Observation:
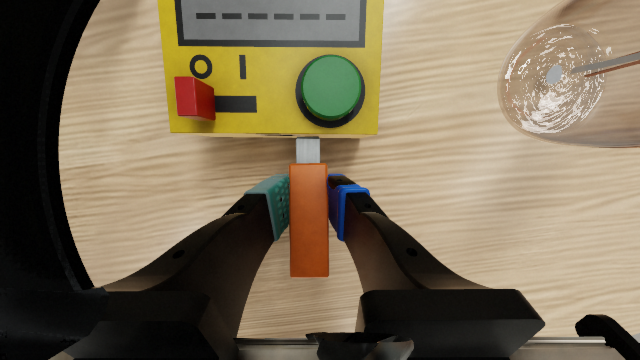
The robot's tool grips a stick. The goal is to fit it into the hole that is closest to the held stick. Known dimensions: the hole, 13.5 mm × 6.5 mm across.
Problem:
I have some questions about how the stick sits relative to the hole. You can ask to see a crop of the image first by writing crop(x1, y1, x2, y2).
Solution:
crop(240, 90, 400, 250)
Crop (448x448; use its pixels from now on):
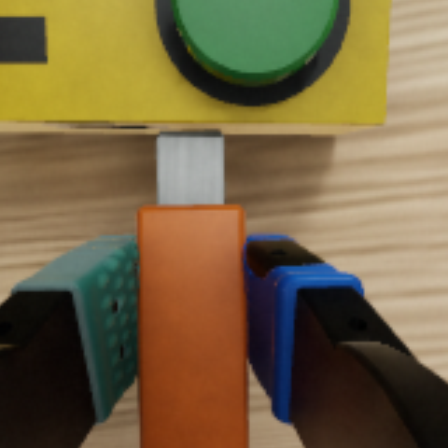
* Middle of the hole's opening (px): (109, 126)
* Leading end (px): (190, 132)
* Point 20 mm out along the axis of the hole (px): (111, 225)
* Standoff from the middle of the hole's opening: 1 mm
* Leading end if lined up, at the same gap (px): (109, 133)
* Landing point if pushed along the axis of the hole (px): (190, 124)
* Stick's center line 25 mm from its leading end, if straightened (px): (191, 263)
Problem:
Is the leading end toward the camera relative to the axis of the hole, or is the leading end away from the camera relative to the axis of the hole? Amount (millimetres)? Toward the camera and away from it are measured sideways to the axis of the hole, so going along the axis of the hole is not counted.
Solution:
Can't tell exactly from this view: probably between 19 mm toward and 9 mm away. A closer look or another angle would help.
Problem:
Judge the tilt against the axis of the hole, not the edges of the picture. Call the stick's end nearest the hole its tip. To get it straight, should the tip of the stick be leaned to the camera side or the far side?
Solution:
Lean it 10° to the camera side.
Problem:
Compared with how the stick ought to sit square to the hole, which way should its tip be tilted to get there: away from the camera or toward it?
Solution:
Toward it
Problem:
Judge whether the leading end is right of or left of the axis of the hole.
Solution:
Right
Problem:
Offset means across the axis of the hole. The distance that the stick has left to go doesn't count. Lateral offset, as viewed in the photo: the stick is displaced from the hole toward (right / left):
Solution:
Right
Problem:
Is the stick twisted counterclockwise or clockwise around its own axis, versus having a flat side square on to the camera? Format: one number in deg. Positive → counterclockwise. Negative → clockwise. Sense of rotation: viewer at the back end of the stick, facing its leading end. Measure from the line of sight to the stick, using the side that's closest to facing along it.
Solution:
4
